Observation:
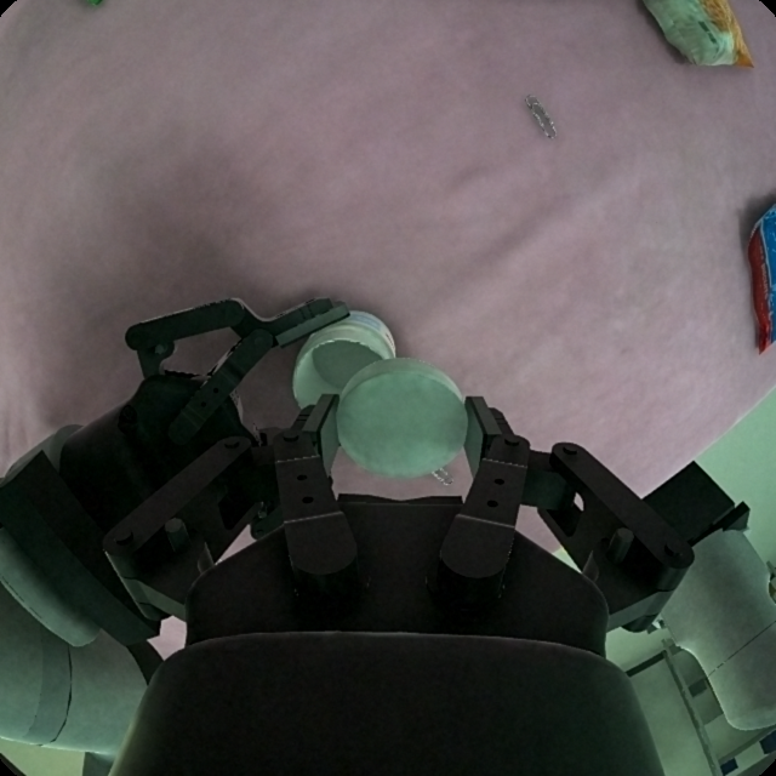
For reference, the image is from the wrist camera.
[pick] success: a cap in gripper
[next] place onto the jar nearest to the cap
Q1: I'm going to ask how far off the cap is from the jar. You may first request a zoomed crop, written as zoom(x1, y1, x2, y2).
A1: zoom(230, 190, 570, 530)
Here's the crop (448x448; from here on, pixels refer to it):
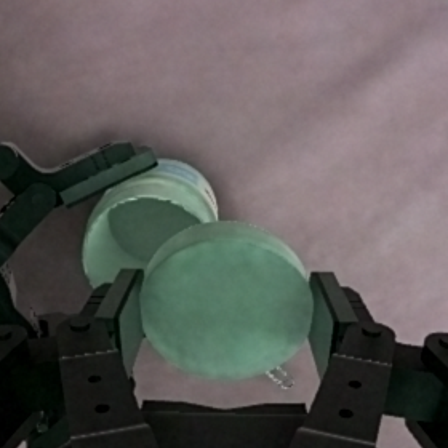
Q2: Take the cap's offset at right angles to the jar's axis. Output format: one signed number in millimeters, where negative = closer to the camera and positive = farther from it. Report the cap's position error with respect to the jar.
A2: 7.4
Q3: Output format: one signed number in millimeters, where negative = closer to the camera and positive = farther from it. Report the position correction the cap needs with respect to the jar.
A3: -7.4
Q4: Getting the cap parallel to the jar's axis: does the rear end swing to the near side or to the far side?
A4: near side
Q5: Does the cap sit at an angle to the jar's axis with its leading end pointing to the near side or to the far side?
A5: near side
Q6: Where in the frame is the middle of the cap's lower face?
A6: (225,293)
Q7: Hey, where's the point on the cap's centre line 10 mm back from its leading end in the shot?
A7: (225,311)
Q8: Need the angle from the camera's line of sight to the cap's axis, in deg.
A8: 34°
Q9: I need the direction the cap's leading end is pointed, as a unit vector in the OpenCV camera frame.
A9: [0.05, -0.50, 0.86]
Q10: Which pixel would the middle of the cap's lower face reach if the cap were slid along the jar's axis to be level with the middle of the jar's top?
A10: (224,283)
